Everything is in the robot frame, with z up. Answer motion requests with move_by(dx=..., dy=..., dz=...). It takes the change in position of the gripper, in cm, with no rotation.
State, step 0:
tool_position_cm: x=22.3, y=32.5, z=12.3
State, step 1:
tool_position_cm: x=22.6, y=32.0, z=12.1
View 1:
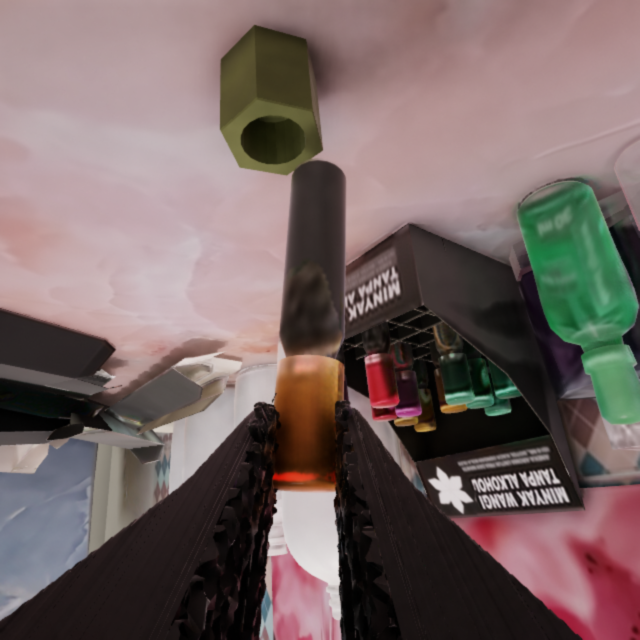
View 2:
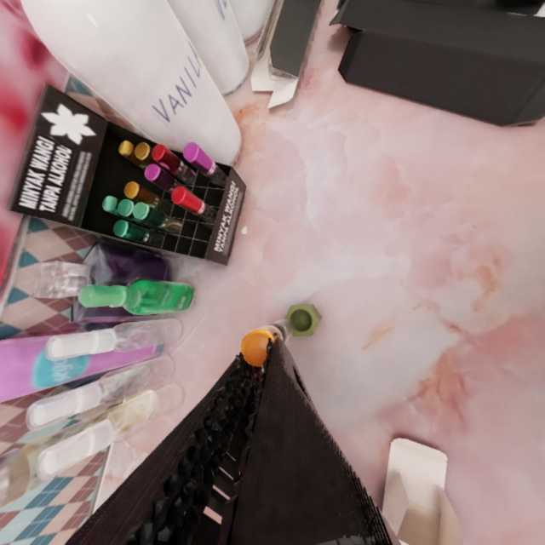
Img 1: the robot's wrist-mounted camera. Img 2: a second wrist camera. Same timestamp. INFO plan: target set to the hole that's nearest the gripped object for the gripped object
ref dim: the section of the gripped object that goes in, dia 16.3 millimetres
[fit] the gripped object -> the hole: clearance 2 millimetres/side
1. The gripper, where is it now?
x=22.6, y=32.0, z=12.1
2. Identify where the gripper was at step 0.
x=22.3, y=32.5, z=12.3
